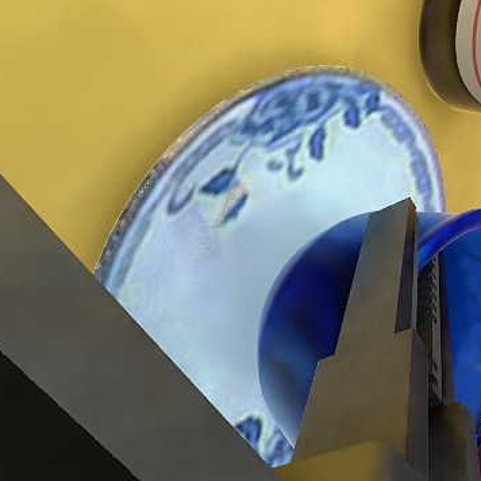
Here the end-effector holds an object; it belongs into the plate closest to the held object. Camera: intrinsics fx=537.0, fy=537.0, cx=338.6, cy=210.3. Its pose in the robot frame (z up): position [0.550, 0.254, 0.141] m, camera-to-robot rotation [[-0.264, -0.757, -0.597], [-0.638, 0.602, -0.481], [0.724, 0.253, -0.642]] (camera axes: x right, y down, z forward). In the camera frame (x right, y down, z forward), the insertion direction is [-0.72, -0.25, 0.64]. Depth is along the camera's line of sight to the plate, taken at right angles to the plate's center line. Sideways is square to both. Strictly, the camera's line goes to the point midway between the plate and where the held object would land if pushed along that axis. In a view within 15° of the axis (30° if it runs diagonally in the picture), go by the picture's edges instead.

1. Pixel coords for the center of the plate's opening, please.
[316, 305]
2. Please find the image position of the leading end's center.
[325, 306]
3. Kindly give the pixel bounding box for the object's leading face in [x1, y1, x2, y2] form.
[254, 224, 382, 388]
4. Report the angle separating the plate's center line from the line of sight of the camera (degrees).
52 deg
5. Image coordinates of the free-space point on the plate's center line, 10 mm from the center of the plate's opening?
[336, 316]
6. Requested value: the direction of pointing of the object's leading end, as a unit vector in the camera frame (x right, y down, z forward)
[-0.71, -0.26, 0.65]
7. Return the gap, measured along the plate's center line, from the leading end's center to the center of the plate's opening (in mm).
3.0 mm
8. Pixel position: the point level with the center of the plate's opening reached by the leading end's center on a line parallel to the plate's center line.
[319, 303]
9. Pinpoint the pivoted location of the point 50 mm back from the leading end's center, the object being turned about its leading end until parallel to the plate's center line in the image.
[443, 368]
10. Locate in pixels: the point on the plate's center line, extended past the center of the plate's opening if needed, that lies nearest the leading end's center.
[322, 308]
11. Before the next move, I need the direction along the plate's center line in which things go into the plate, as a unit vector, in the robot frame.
[0.00, 0.00, -1.00]
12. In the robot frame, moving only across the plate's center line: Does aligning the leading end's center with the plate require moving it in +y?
Yes
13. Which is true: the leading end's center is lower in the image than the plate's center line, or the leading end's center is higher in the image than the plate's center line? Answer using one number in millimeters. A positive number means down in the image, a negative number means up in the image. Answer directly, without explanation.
-1.2
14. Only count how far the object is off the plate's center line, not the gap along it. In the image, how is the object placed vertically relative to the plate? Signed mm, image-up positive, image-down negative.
+1.2 mm
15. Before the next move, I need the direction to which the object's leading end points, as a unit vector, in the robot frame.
[0.00, -0.01, -1.00]
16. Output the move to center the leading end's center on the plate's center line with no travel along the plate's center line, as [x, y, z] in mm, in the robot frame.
[0.3, 1.5, 0.0]
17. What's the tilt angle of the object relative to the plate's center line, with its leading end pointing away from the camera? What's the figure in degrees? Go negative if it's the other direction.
1
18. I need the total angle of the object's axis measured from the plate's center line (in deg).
1 deg
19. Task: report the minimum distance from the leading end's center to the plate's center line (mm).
1.5 mm
